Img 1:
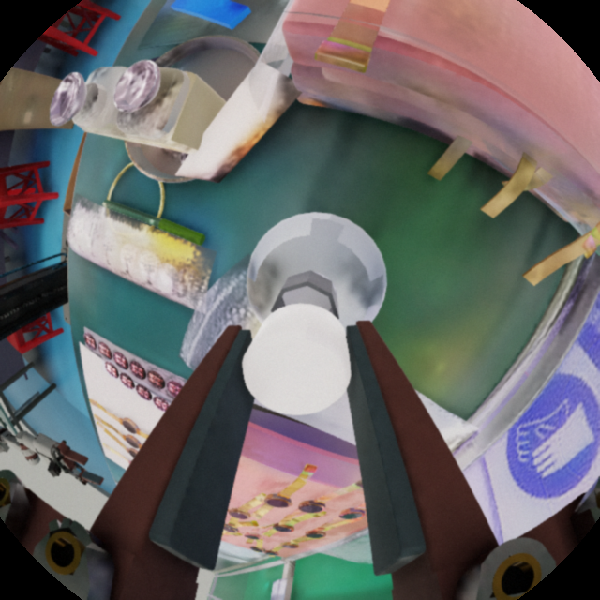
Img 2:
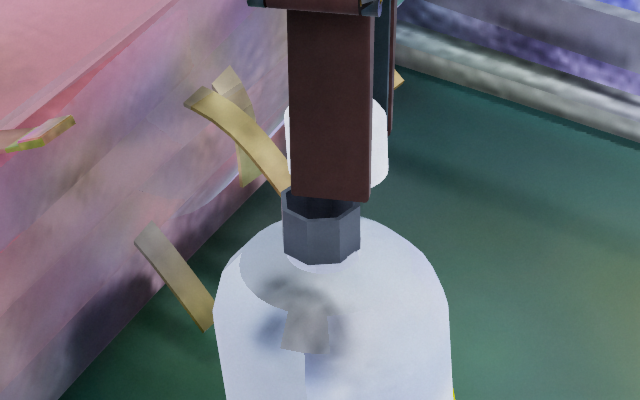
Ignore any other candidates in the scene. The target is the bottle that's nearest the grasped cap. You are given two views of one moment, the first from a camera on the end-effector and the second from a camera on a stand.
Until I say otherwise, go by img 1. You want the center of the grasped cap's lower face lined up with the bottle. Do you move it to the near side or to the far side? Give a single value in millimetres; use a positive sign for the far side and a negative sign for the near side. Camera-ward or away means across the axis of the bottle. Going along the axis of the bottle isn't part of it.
-5.3

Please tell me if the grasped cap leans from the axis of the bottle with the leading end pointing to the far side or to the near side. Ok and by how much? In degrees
0.3° to the near side
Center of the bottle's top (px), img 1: (305,314)
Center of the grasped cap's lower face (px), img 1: (301,344)
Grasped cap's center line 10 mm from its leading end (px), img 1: (300,363)
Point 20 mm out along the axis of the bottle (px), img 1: (298,344)
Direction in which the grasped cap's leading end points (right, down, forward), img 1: [0.04, -0.37, 0.93]
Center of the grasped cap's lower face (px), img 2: (338,167)
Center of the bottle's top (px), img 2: (319,198)
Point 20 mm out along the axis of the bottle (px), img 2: (318,139)
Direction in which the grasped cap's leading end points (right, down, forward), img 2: [-0.01, 0.85, 0.52]
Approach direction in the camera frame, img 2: [0.02, 0.82, 0.57]
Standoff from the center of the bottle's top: 11.2 mm
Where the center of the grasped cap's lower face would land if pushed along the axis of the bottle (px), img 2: (338,200)
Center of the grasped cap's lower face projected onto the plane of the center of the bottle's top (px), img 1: (305,328)

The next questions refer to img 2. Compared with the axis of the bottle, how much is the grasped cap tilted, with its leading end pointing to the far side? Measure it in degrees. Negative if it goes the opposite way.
-3.5

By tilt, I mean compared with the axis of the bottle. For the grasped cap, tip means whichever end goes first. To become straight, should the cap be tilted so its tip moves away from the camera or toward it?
It should be tilted so its tip moves away from the camera.

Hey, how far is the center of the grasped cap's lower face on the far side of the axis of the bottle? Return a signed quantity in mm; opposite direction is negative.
-1.3
